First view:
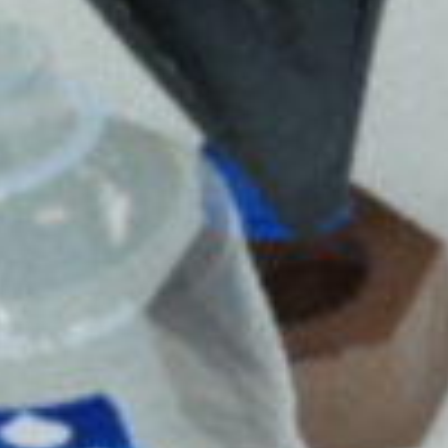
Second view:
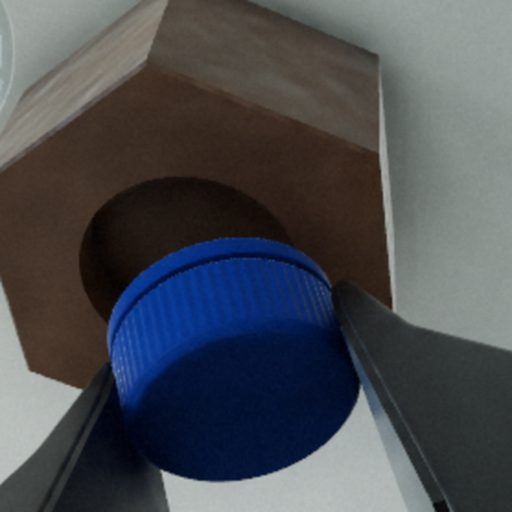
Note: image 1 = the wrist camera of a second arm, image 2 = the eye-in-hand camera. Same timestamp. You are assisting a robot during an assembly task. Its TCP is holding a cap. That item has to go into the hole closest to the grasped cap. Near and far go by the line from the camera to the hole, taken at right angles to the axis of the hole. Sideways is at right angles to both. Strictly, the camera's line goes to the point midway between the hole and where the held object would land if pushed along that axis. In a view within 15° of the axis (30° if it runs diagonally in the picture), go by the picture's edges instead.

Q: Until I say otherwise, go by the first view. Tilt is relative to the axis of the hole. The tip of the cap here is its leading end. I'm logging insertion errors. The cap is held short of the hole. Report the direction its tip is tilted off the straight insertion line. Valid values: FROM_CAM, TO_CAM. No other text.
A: TO_CAM
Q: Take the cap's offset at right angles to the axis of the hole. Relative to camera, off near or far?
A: Far
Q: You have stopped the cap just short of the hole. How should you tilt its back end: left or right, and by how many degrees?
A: Left, 12°
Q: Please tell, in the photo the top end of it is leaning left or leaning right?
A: right
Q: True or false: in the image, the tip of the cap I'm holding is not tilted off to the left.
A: False
